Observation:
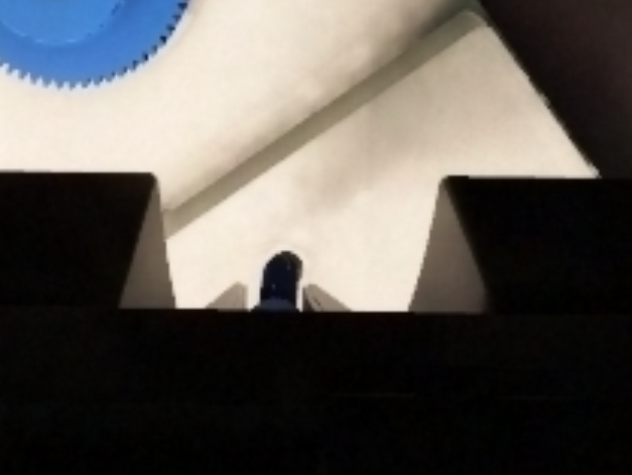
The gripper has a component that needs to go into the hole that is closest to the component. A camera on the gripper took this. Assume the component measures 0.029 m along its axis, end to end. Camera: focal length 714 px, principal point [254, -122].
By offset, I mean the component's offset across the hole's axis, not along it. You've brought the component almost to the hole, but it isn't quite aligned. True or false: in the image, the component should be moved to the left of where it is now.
False

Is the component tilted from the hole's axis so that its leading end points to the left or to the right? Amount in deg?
4 deg right

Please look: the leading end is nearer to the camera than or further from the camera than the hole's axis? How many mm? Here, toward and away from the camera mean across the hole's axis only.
7.8 mm nearer

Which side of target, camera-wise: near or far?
Near.

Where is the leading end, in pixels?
[280, 272]

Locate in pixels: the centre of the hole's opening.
[285, 269]

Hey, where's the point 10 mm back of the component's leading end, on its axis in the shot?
[278, 298]

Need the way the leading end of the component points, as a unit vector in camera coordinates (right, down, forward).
[0.08, 0.00, 1.00]

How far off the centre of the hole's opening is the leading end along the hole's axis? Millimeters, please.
13.7 mm

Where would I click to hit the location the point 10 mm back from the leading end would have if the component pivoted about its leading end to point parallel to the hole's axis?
[281, 301]

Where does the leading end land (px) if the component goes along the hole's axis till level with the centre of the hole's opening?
[278, 238]
